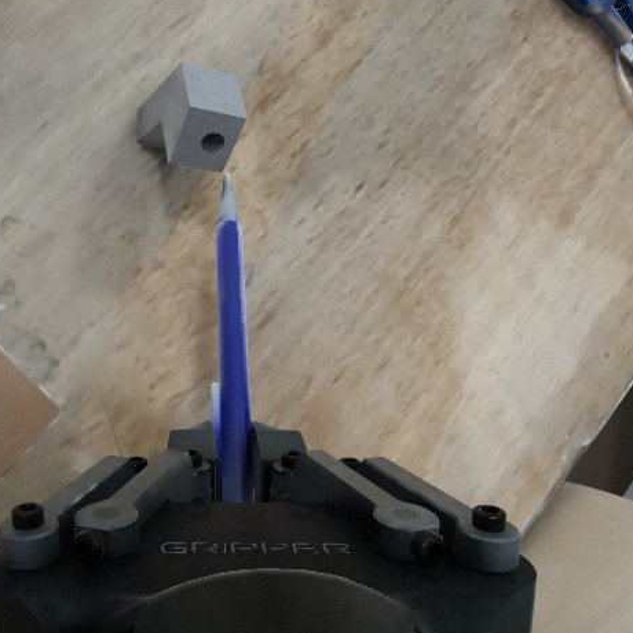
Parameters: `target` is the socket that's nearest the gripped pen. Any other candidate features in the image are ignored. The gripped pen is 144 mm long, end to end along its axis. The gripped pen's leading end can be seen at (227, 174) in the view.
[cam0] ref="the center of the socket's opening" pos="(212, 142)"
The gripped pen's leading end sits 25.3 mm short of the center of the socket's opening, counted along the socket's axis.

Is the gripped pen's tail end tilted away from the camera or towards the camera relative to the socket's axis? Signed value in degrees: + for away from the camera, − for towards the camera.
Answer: 10
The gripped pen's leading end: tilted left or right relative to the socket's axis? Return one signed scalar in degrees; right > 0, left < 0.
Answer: 9
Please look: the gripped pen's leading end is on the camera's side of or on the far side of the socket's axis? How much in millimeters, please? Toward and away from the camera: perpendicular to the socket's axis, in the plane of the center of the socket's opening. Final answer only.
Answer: camera's side, 4.8 mm
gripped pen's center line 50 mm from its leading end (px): (231, 291)
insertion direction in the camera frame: [-0.13, -0.80, 0.58]
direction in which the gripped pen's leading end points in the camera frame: [-0.01, -0.91, 0.42]
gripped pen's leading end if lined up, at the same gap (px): (222, 185)
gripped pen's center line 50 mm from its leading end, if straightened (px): (249, 274)
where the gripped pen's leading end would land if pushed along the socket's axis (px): (217, 131)
